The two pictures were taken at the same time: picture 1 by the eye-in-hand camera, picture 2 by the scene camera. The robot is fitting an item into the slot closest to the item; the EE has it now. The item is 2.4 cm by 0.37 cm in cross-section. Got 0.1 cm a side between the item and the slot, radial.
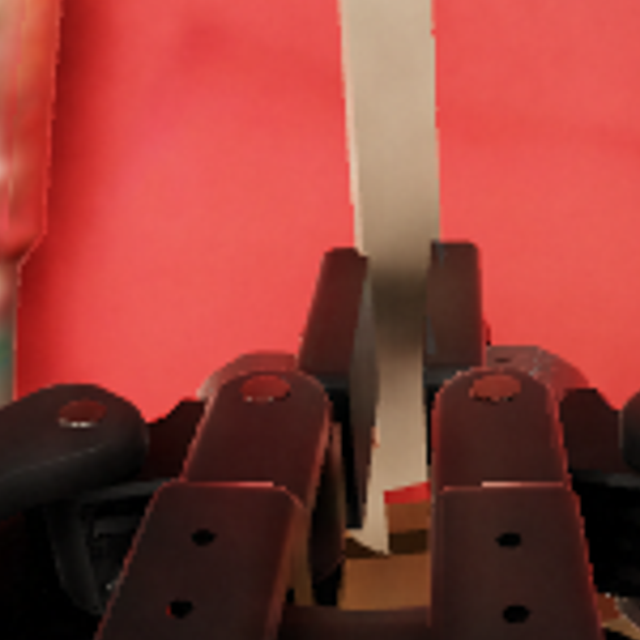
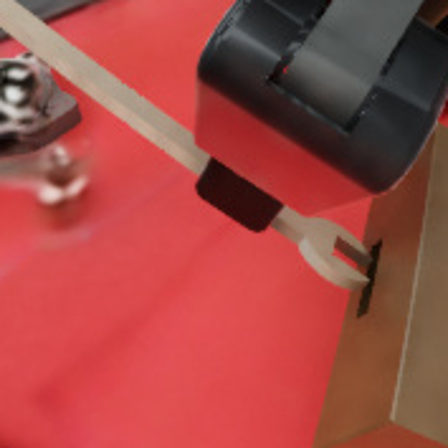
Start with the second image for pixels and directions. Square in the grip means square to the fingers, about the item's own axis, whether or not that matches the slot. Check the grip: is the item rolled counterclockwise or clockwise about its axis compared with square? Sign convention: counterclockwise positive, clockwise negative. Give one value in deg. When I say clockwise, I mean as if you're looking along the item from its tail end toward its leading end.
22

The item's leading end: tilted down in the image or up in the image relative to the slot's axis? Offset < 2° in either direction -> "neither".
Down

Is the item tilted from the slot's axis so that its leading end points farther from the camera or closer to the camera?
Closer

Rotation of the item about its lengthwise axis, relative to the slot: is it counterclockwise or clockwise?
Counterclockwise

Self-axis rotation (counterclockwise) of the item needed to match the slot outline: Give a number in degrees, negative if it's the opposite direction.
-22

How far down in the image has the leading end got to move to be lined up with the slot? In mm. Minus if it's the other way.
0.6

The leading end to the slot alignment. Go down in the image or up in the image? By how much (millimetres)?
0.6 mm down
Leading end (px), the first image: (419,537)
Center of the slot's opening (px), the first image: (417,541)
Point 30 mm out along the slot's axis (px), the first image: (376,394)
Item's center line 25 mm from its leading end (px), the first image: (409,411)
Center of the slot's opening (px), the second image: (369,277)
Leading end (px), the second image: (367,274)
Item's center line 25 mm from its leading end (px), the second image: (293,223)
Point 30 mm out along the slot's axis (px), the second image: (277,225)
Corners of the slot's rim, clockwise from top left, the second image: (371,246), (383,237), (367,312), (355,320)
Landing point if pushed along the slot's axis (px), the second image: (370,276)
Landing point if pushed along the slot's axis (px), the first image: (420,542)

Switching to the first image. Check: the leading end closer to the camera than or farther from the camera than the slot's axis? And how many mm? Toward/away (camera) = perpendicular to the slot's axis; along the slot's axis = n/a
0.4 mm closer
